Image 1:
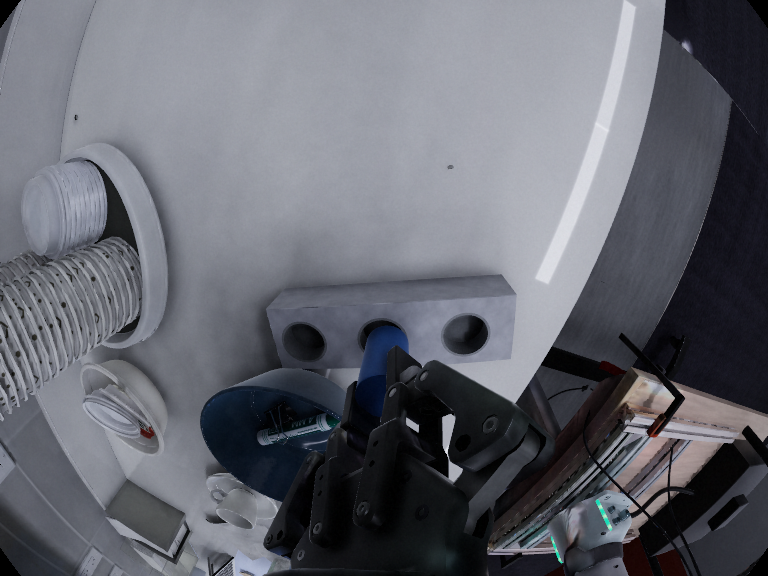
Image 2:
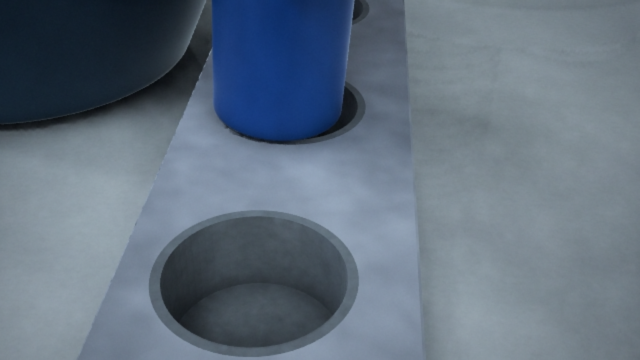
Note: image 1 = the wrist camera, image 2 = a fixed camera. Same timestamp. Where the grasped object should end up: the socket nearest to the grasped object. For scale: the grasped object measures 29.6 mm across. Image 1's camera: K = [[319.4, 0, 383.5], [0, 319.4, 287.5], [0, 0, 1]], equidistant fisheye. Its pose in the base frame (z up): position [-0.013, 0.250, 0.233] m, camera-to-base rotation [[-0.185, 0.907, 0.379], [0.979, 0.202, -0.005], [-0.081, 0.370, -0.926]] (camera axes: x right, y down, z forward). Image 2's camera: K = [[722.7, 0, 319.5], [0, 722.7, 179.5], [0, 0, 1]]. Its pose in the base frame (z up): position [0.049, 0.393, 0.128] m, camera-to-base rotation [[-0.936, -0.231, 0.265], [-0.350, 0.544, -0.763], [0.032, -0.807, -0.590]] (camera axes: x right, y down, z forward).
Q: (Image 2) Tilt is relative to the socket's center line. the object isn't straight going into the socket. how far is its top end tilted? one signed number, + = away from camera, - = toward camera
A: -2°
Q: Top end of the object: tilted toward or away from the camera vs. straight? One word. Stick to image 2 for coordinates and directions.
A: toward
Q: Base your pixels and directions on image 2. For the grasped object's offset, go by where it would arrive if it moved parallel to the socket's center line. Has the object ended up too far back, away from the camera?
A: No
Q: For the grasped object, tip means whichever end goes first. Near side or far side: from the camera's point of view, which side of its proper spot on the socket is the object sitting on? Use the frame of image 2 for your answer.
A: Near side
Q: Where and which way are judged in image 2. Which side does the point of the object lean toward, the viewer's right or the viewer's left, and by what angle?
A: The viewer's left, 3°
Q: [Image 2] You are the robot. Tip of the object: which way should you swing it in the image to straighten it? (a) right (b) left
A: a
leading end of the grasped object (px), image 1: (387, 344)
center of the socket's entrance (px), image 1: (382, 340)
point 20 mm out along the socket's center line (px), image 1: (379, 356)
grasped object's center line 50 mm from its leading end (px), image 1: (383, 386)
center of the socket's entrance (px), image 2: (290, 103)
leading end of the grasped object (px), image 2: (277, 105)
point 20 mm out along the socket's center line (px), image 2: (291, 24)
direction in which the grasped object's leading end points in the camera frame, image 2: [-0.08, 0.79, 0.61]
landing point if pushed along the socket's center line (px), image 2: (277, 110)
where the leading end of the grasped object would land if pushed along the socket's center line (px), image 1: (387, 343)
